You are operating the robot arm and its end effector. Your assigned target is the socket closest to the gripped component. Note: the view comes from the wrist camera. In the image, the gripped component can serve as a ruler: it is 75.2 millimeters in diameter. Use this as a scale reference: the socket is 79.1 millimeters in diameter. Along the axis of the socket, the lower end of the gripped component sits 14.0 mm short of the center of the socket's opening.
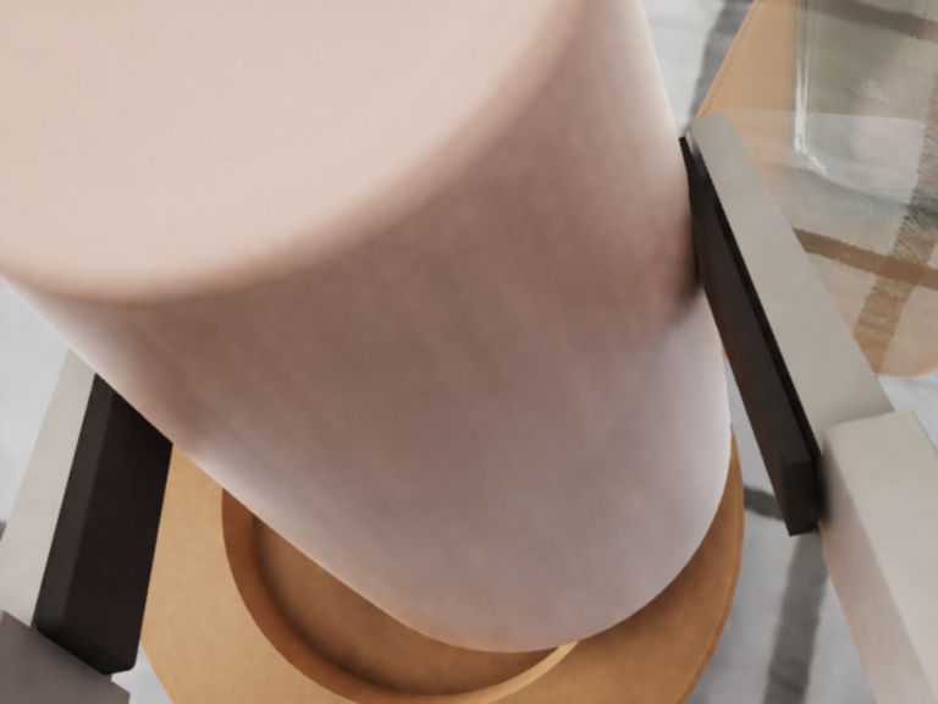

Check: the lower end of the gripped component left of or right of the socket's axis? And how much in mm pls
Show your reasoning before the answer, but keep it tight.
Leading end at (512, 433), socket at (421, 497)
Gap along the axis ≈ 14.0 mm
Pushed straight in, it lands at (514, 440)
Its miss has a component of 93.3 px right
Scale that way ≈ 5.16 px/mm
Offset = 93.3 / 5.16 = 18.1 mm
So: right, 18.1 mm
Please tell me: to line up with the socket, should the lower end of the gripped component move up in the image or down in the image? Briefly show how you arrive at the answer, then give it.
Leading end at (512, 433), socket at (421, 497)
Gap along the axis ≈ 14.0 mm
Pushed straight in, it lands at (514, 440)
Its miss has a component of 56.5 px up in the image
Scale that way ≈ 5.21 px/mm
Offset = 56.5 / 5.21 = 10.8 mm
So: down
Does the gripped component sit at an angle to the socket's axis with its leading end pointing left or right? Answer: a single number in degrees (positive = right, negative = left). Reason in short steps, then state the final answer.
Leading end at (512, 433)
50 mm back along its center line: (434, 303)
If it were straight, that would be at (496, 395)
The difference has a component of 64.4 px left
At about 7.74 px/mm, that's 64.4 / 7.74 = 8.3 mm
Its rear end leans asin(8.3 / 50) = 10° that way, so its leading end points right
So: 10
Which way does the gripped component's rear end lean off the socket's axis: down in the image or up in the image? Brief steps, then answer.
Leading end at (512, 433)
50 mm back along its center line: (434, 303)
If it were straight, that would be at (496, 395)
The difference has a component of 96.6 px up in the image
At about 7.64 px/mm, that's 96.6 / 7.64 = 12.6 mm
Its rear end leans asin(12.6 / 50) = 15° that way, so its leading end points down in the image
So: up
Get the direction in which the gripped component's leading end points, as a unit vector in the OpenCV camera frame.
[0.25, 0.42, 0.87]
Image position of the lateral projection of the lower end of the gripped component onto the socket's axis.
(411, 495)
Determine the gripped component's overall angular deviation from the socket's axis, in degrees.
18 degrees
